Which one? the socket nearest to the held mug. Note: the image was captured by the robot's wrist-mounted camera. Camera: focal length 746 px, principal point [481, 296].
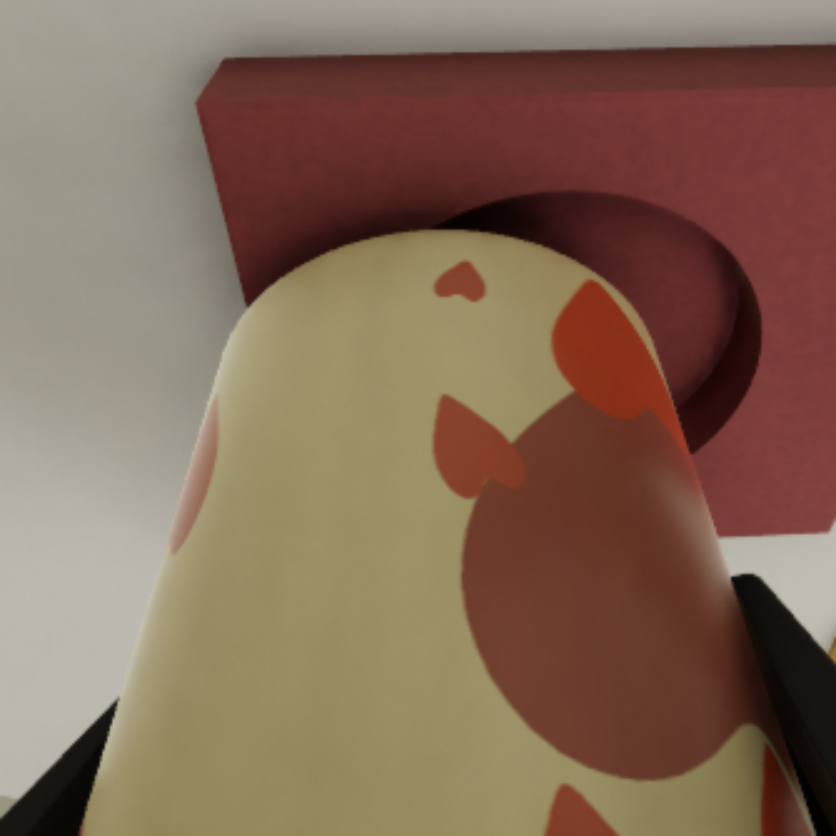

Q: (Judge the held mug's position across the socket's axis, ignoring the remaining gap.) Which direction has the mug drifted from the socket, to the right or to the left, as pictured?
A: It has drifted to the left.

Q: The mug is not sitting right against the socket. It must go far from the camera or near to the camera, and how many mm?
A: Far from the camera, by 2 mm.

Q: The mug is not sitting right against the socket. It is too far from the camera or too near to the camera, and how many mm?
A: Too near to the camera, by 2 mm.

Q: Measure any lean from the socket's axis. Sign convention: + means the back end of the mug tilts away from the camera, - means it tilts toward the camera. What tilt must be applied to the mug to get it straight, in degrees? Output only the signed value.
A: -5

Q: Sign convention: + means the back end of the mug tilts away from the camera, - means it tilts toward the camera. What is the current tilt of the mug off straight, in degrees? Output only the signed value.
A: +5

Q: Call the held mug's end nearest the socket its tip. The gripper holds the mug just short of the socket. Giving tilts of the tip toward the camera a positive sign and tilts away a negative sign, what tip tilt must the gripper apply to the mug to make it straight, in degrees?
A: -5°
